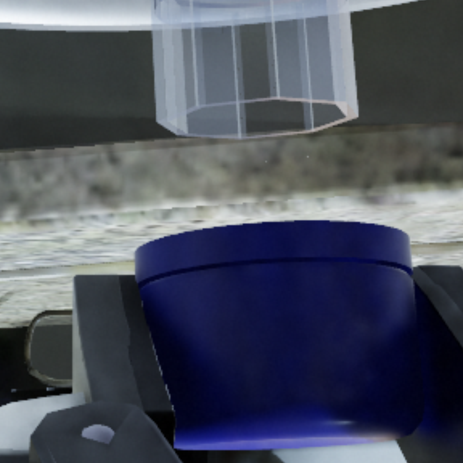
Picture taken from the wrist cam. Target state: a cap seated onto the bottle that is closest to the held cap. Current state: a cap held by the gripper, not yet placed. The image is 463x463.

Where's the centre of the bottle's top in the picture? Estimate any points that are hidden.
(258, 120)

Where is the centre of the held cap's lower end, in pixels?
(270, 247)

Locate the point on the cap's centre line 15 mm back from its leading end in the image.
(280, 380)

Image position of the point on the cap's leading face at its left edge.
(134, 255)

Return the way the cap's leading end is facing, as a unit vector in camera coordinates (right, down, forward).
[-0.03, -0.95, 0.31]

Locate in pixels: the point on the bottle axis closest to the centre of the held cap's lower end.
(267, 262)

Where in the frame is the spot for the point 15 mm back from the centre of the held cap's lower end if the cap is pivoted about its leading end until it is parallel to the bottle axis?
(279, 380)

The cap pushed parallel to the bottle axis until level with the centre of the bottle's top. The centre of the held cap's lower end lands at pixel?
(259, 93)

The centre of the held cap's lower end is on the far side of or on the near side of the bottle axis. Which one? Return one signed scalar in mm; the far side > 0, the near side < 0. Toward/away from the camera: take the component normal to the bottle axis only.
-15.3

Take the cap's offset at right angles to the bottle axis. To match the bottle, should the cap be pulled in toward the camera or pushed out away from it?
Pushed out

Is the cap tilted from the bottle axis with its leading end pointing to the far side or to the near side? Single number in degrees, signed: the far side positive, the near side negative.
3

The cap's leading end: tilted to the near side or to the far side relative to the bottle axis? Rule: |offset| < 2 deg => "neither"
Far side

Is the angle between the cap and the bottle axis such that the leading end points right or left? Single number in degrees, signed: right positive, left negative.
0

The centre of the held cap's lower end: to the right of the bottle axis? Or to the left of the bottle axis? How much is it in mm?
0.4 mm right

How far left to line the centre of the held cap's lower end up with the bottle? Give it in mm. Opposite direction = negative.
0.4
